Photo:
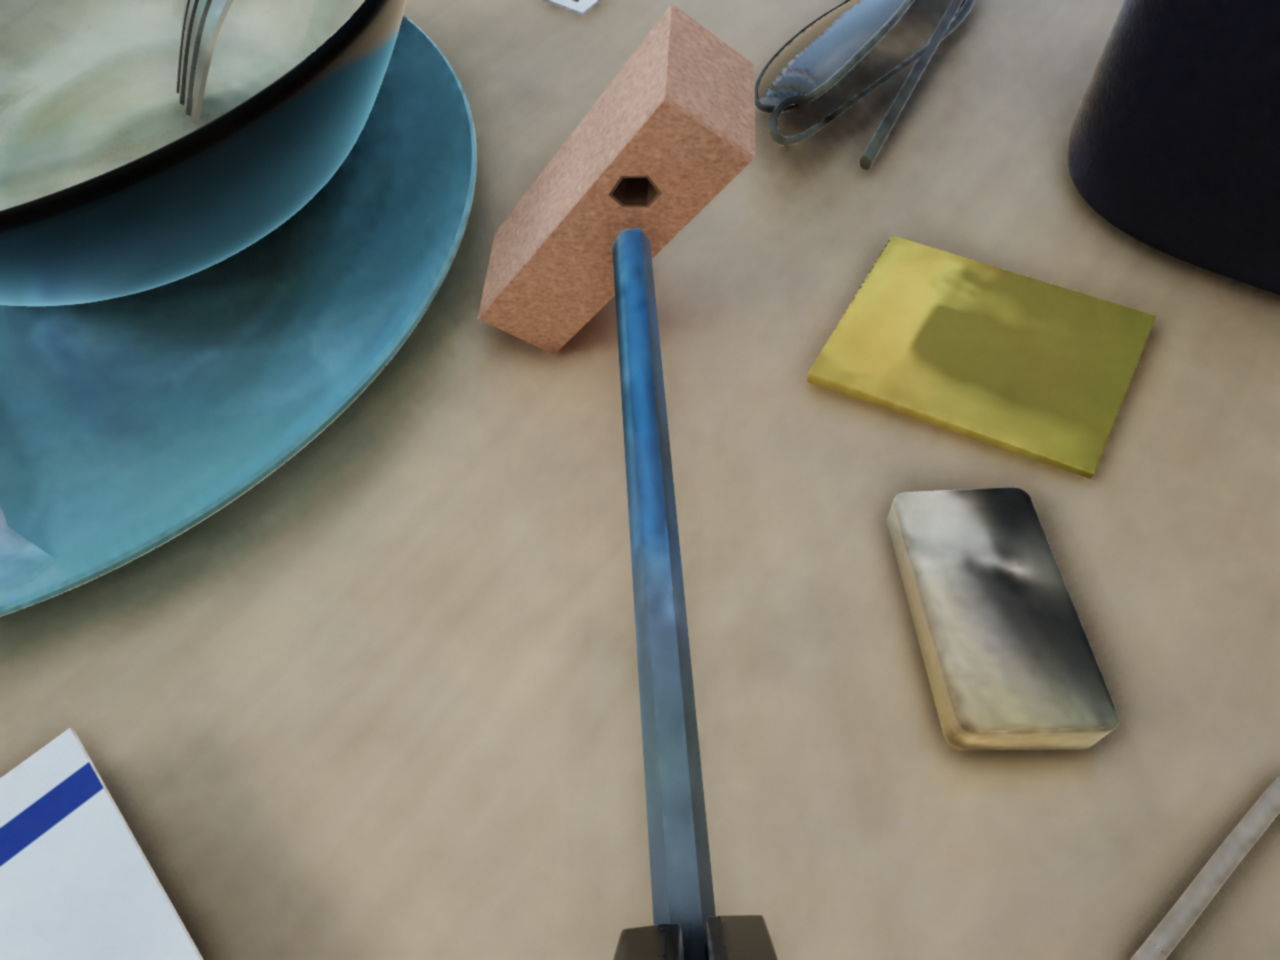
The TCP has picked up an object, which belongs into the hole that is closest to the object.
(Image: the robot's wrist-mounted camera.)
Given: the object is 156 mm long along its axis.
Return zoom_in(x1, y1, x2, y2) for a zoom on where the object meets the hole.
zoom_in(530, 110, 780, 360)
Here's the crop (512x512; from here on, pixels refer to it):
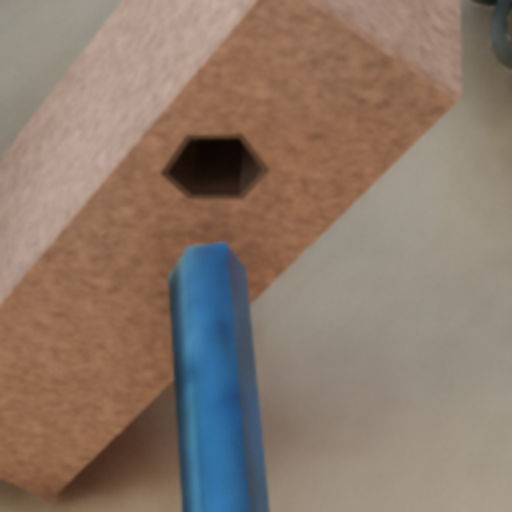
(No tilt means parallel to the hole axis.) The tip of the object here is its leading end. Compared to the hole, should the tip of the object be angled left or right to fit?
Right.
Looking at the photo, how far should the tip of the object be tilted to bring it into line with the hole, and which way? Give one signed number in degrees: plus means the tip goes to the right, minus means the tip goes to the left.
6°
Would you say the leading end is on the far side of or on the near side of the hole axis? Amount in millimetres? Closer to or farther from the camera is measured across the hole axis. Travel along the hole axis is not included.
1 mm to the near side
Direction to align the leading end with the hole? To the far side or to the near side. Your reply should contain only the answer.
far side
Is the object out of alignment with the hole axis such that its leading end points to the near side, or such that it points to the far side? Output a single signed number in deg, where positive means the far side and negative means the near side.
3
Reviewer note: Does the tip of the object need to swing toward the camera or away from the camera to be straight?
The tip needs to swing 3° toward the camera.
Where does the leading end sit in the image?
(206, 264)
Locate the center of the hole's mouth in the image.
(215, 167)
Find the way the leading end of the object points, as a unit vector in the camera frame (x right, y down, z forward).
[-0.06, -0.83, 0.56]
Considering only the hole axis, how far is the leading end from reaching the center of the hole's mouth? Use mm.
15 mm
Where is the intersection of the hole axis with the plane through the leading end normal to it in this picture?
(206, 270)
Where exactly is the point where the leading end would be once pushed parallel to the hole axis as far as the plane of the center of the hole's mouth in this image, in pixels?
(216, 161)
